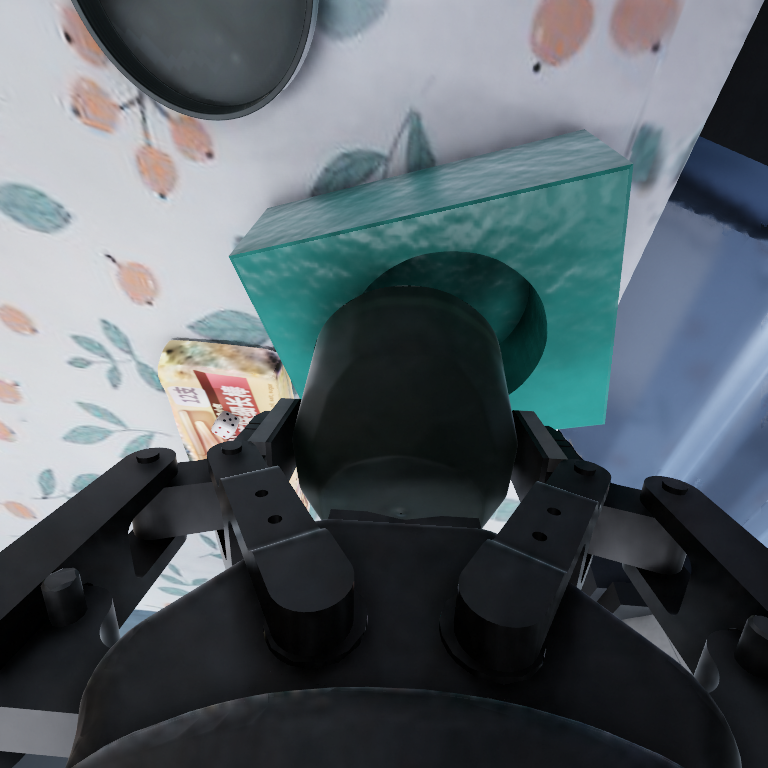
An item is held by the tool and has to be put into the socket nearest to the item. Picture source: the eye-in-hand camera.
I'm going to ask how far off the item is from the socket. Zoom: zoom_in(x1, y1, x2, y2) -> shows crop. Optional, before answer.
zoom_in(170, 160, 610, 600)
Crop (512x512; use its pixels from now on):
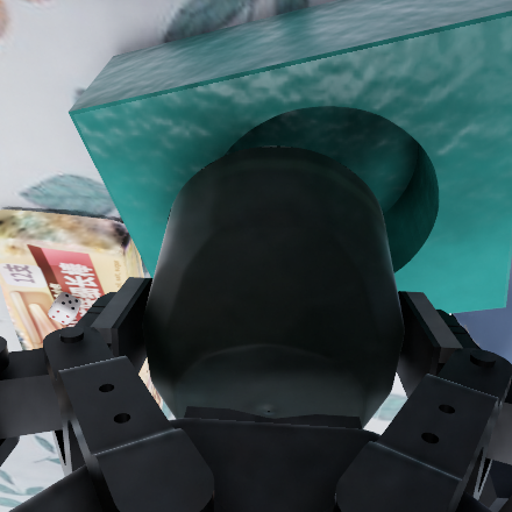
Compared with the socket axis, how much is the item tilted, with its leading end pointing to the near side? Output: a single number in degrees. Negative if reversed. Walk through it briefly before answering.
If it were straight, the item would be seen about 39° from end-on
It's seen about 36° from end-on
Its tail end leans 39 - 36 = 3° to the near side, so its leading end points to the far side
Answer: -3
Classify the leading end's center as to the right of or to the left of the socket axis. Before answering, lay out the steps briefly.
Leading end at [274, 247], socket at [320, 215]
Gap along the axis ≈ 11.1 mm
Pushed straight in, it lands at [275, 228]
Its miss has a component of 44.8 px left
Scale that way ≈ 2.76 px/mm
Offset = 44.8 / 2.76 = 16.2 mm
Answer: left
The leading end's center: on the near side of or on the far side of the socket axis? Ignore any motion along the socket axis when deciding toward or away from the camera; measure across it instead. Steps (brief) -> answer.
Leading end at [274, 247], socket at [320, 215]
Gap along the axis ≈ 11.1 mm
Pushed straight in, it lands at [275, 228]
Its miss has a component of 12.9 px to the far side
Scale that way ≈ 2.23 px/mm
Offset = 12.9 / 2.23 = 5.8 mm
Answer: far side
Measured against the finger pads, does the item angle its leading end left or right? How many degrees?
0°
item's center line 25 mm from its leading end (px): [273, 294]
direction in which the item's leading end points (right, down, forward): [0.06, -0.61, 0.79]
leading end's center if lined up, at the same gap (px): [321, 234]
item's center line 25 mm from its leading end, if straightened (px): [272, 297]
